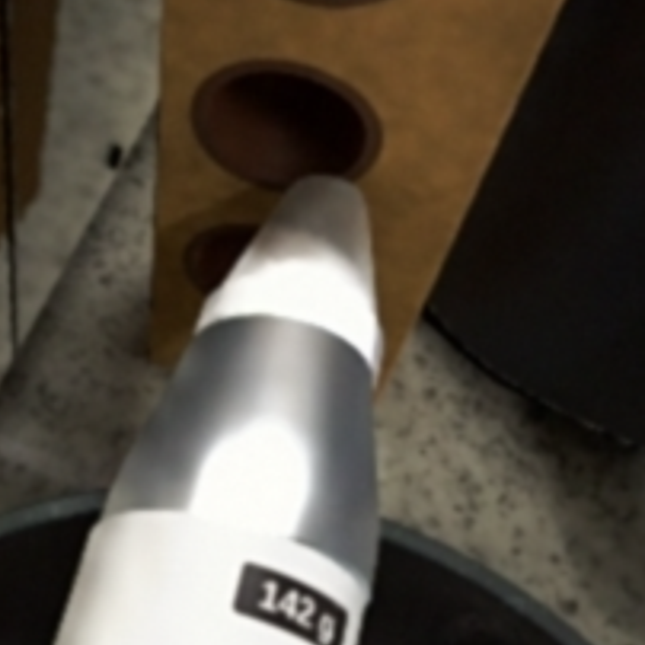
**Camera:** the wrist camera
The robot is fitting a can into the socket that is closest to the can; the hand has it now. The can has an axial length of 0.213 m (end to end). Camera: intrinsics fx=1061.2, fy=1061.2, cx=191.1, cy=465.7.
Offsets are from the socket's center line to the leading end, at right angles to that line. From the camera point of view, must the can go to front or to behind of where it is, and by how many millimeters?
To front, 9 mm
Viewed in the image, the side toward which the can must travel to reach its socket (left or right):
Left
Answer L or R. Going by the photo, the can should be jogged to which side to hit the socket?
L
